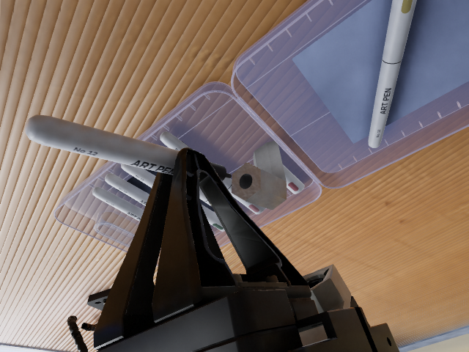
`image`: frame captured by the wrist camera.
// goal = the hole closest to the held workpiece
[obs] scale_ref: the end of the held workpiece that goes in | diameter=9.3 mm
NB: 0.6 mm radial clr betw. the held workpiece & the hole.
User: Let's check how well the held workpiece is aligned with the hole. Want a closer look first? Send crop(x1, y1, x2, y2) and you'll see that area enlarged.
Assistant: crop(200, 140, 300, 240)
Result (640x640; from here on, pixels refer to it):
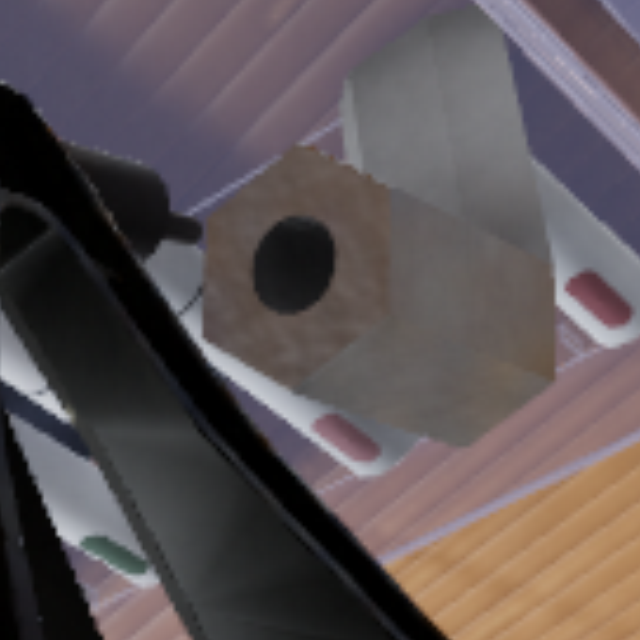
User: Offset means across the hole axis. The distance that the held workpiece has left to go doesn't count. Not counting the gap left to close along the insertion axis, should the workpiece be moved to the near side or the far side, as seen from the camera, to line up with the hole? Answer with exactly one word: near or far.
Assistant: far
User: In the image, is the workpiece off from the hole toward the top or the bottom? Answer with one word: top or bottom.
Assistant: bottom
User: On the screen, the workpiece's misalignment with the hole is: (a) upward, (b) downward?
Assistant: (b) downward
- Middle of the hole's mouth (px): (293,264)
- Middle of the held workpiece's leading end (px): (197,233)
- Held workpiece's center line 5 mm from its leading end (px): (161,224)
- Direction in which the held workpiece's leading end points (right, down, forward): [0.61, 0.15, 0.78]
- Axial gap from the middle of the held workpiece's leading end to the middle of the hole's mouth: 30.7 mm
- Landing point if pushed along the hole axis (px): (381,308)
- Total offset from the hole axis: 12.2 mm
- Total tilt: 6 degrees
